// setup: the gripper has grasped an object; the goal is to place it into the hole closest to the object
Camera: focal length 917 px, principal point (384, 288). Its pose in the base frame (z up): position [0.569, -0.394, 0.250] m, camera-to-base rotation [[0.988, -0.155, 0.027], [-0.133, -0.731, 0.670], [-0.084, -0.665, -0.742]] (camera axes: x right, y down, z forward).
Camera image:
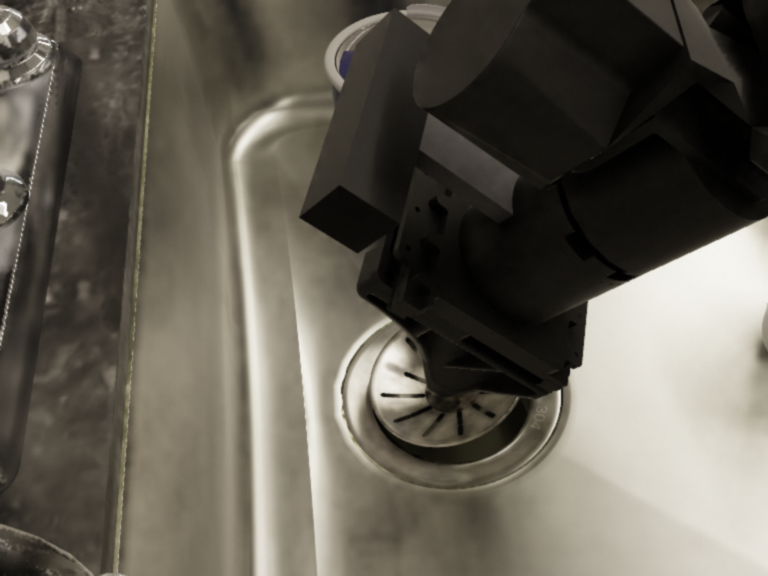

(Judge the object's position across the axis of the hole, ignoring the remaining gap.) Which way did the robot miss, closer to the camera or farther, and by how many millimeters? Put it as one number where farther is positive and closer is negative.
-4 mm

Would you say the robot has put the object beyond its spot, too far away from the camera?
No

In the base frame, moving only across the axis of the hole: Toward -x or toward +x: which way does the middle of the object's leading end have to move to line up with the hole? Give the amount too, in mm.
1 mm -x

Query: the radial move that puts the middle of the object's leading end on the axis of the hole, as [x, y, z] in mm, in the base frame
[-1.1, 4.6, 0.0]

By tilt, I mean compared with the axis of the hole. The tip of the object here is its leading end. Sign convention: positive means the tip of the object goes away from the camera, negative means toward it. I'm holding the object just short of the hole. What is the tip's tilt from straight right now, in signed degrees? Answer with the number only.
1.7

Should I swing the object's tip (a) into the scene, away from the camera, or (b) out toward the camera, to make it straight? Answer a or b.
b

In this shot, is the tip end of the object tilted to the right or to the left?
It's tilted to the right.

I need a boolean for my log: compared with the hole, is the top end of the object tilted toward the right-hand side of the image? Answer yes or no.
no

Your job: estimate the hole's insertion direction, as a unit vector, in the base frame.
[0.00, 0.00, -1.00]

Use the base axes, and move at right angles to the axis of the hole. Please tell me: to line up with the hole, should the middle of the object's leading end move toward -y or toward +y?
+y

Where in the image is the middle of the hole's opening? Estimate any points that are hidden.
(450, 389)

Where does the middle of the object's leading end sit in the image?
(453, 390)

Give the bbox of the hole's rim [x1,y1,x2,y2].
[338, 303, 566, 490]

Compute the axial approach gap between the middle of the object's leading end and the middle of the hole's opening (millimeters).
5

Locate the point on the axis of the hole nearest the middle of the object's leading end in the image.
(450, 383)

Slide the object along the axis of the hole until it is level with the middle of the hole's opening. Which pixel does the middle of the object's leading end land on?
(454, 396)
